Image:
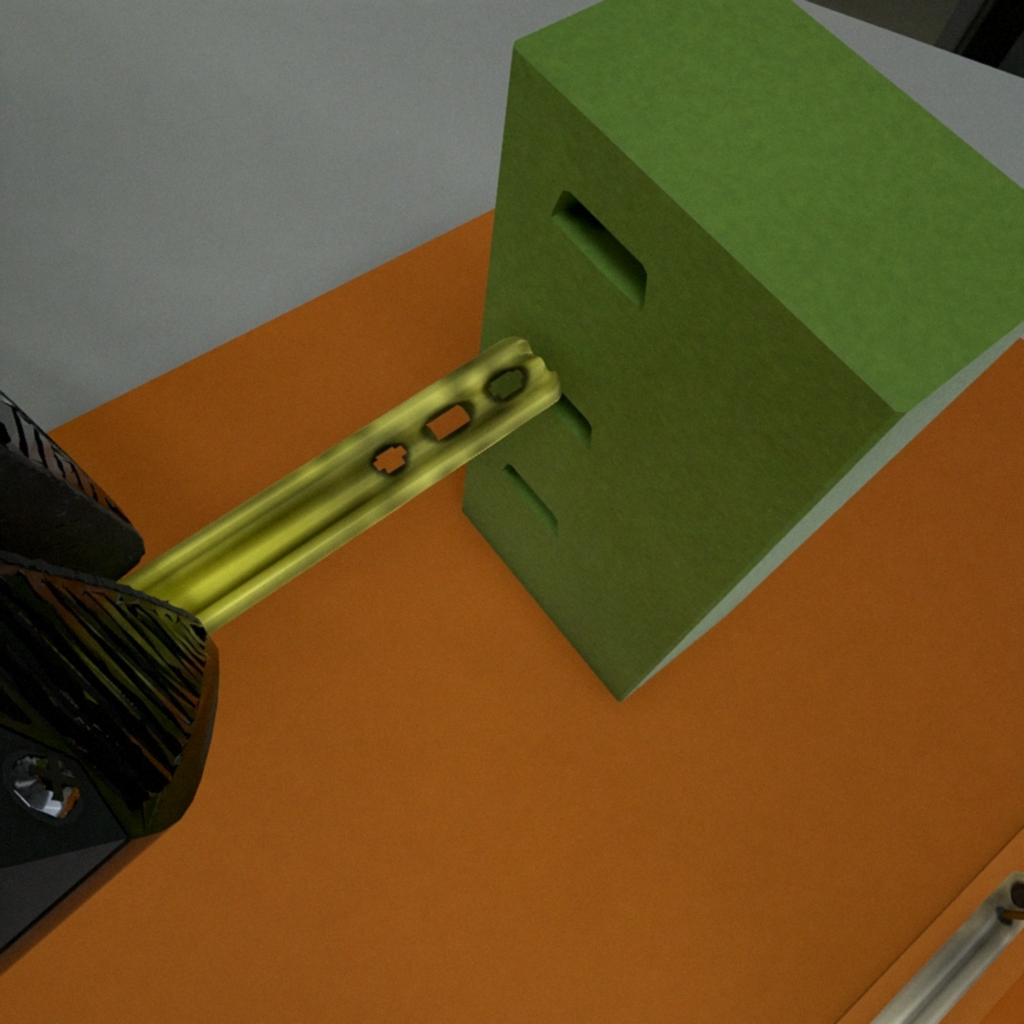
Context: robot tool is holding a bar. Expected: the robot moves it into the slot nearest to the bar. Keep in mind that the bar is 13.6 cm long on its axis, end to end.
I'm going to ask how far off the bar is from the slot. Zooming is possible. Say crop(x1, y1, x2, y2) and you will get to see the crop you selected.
crop(230, 70, 710, 550)
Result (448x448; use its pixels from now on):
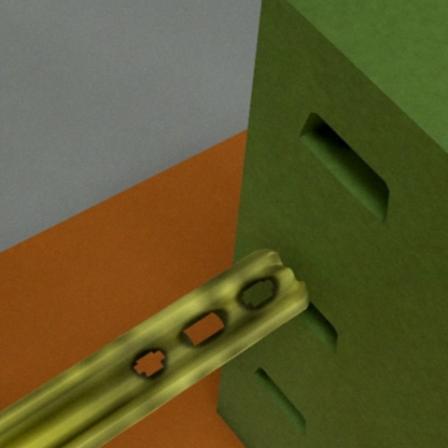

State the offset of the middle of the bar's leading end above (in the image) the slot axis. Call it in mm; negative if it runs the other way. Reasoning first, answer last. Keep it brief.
Leading end at (290, 270), slot at (305, 309)
Gap along the axis ≈ 2.6 mm
Pushed straight in, it lands at (302, 263)
Its miss has a component of 40.7 px up in the image
Scale that way ≈ 5.84 px/mm
Offset = 40.7 / 5.84 = 7.0 mm
=> +7.0

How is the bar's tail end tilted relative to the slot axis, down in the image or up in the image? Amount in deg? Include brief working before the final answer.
Leading end at (290, 270)
50 mm back along its center line: (29, 440)
If it were straight, that would be at (26, 434)
The difference has a component of 6.6 px down in the image
At about 6.89 px/mm, that's 6.6 / 6.89 = 1.0 mm
Its tail end leans asin(1.0 / 50) = 1° that way, so its leading end points up in the image
=> 1° down

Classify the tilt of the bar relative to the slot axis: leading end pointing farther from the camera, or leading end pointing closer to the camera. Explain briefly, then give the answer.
If it were straight, the bar would be seen about 64° from end-on
It's seen about 66° from end-on
Its tail end leans 66 - 64 = 2° farther from the camera, so its leading end points closer to the camera
=> Closer

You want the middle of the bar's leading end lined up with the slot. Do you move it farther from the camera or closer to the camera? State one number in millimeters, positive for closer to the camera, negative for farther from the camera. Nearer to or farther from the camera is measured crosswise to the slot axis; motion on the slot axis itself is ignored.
-8.3

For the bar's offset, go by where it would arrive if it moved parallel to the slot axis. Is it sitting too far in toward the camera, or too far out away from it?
Too far in toward the camera
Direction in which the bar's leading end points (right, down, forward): [0.78, -0.55, 0.30]
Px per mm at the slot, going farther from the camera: 2.5
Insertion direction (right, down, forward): [0.78, -0.53, 0.33]
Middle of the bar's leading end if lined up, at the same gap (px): (294, 316)
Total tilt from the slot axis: 2°
